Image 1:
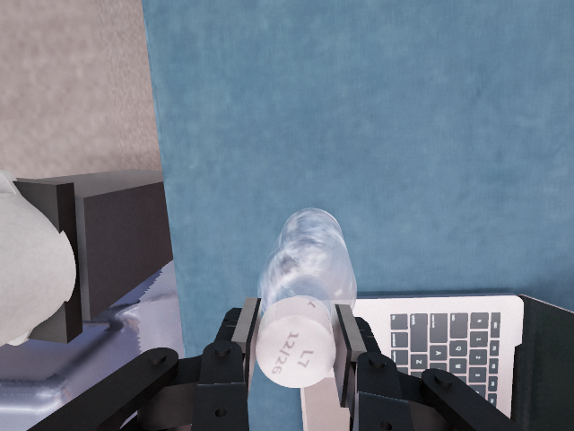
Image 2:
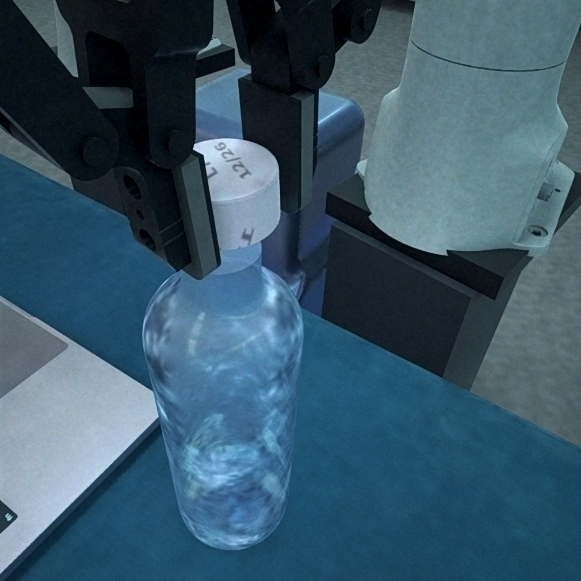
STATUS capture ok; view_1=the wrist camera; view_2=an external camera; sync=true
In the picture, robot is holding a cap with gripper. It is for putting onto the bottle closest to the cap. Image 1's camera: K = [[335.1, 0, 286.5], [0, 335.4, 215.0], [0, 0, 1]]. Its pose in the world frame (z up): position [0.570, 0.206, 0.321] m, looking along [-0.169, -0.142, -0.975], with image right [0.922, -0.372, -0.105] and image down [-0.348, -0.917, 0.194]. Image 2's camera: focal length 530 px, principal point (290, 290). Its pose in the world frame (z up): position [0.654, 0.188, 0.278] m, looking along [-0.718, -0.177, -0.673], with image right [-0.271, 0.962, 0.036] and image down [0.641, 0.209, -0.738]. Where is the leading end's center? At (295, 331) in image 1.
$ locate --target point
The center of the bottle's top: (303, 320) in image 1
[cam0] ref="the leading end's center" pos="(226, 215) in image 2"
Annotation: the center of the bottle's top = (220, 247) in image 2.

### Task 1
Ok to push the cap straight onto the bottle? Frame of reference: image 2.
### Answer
Not yet. Tilt the cap's back end 3 degrees to the right and 3 degrees further from the camera, pivoting on its leading end. Shift the cap 2.6 mm to the left and 1.5 mm nearer to the camera. Then slide it straight on.
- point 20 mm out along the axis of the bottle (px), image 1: (300, 345)
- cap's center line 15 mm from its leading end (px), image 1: (295, 351)
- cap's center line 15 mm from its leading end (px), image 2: (221, 172)
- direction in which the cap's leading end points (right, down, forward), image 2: [0.01, 0.70, 0.72]
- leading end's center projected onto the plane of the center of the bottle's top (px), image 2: (228, 243)
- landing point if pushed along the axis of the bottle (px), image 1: (297, 319)
